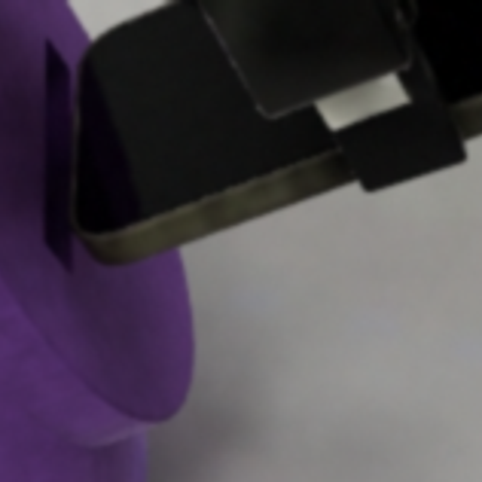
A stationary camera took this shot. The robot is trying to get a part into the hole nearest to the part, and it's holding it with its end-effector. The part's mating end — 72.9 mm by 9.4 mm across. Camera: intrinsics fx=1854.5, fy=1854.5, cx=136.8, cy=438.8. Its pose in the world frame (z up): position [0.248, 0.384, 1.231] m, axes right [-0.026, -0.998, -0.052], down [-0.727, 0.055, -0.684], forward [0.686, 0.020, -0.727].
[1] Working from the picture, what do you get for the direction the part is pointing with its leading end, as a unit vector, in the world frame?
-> [0.05, 0.91, -0.41]

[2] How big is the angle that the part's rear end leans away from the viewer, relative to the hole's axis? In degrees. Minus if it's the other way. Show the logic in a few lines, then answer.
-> If it were straight, the part would be seen about 72° from end-on
It's seen about 71° from end-on
Its rear end leans 72 - 71 = 1° toward the viewer, so its leading end points away from the viewer
Answer: -1

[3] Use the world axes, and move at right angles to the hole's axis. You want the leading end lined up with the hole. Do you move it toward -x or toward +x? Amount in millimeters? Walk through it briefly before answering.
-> Move toward the bottom of the picture ≈ -3.2 mm, along [-0.55, -0.37, -0.74]
Move away from the viewer ≈ 4.2 mm, along [0.83, -0.25, -0.50]
x: -3.2 × -0.55 + 4.2 × 0.83 = 5.2 mm
Answer: 5.2 mm +x

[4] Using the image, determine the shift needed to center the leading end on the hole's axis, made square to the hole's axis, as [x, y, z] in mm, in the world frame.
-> [5.3, 0.2, 0.3]

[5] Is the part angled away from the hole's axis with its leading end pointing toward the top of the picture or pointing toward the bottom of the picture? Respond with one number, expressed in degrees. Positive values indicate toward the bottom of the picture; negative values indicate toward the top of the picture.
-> -4

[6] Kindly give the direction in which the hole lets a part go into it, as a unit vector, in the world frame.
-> [0.00, 0.90, -0.45]

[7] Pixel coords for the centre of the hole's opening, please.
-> (58, 150)

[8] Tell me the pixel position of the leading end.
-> (80, 155)

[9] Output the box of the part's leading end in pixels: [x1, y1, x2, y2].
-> [66, 57, 93, 262]

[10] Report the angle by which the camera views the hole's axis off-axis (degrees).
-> 71

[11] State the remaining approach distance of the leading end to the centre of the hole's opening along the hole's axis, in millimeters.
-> 5.6 mm

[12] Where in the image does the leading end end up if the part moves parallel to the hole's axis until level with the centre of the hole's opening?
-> (59, 165)

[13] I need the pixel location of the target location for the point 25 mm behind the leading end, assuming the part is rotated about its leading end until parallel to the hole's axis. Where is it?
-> (178, 109)

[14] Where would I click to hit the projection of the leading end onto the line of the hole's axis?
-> (79, 140)
